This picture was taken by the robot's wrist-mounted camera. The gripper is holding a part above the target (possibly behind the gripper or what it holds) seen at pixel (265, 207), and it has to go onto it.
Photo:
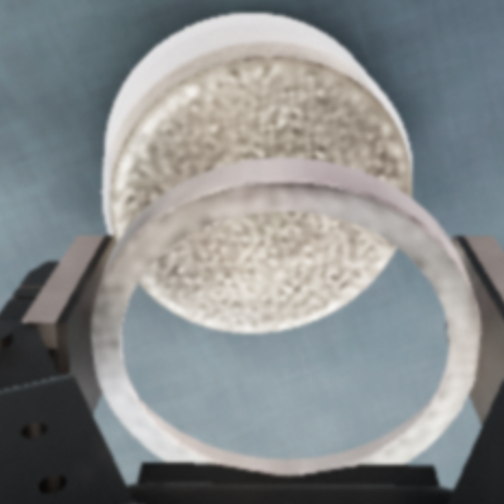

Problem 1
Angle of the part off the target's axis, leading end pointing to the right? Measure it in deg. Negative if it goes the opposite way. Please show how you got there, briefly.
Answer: Leading end at (283, 324)
10 mm back along its center line: (284, 363)
If it were straight, that would be at (294, 361)
The difference has a component of 10.6 px to the left
At about 6.38 px/mm, that's 10.6 / 6.38 = 1.7 mm
Its rear end leans asin(1.7 / 10) = 10° that way, so its leading end points to the right
Answer: 10

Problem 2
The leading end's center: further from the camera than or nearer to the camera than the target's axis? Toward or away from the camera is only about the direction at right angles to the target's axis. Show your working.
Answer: Leading end at (283, 324), target at (265, 207)
Gap along the axis ≈ 18.3 mm
Pushed straight on, it lands at (267, 267)
Its miss has a component of 57.9 px further from the camera
Scale that way ≈ 4.71 px/mm
Offset = 57.9 / 4.71 = 12.3 mm
Answer: further

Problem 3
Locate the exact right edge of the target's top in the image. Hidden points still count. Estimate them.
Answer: (412, 162)

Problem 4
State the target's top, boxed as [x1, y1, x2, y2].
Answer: [111, 61, 414, 335]

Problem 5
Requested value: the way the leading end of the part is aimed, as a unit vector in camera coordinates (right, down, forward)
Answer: [0.03, -0.41, 0.91]
